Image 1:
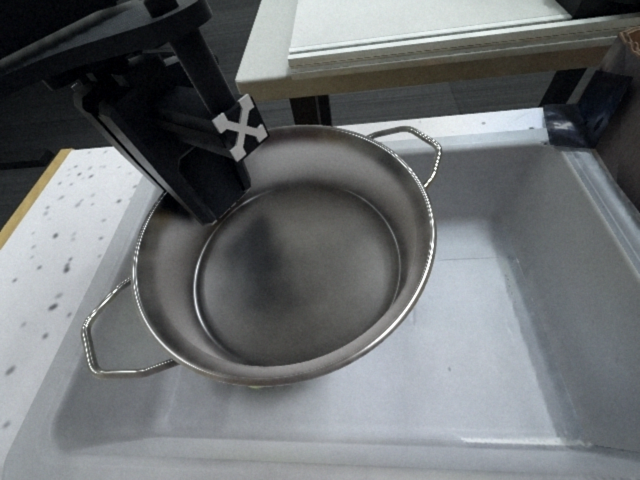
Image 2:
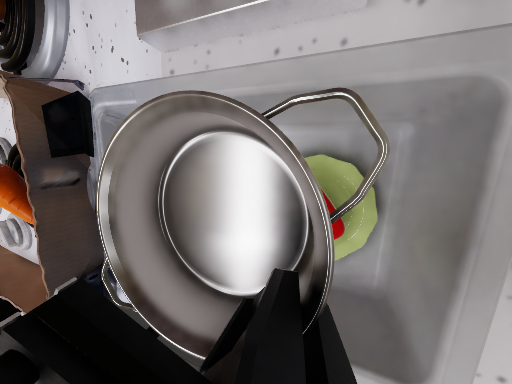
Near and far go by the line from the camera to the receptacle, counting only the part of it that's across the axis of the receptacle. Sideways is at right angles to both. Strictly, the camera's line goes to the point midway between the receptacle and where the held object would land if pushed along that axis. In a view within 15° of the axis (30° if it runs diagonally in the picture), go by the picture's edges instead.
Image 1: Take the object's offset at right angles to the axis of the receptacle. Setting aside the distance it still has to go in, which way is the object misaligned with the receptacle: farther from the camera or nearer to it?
Nearer

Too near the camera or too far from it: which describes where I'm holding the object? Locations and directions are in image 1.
Too near the camera.

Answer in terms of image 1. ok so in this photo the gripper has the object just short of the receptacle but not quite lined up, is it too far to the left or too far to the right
too far to the left

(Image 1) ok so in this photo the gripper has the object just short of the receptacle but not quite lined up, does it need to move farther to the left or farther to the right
farther to the right

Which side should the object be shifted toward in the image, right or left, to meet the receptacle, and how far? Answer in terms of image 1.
Right, 21 mm
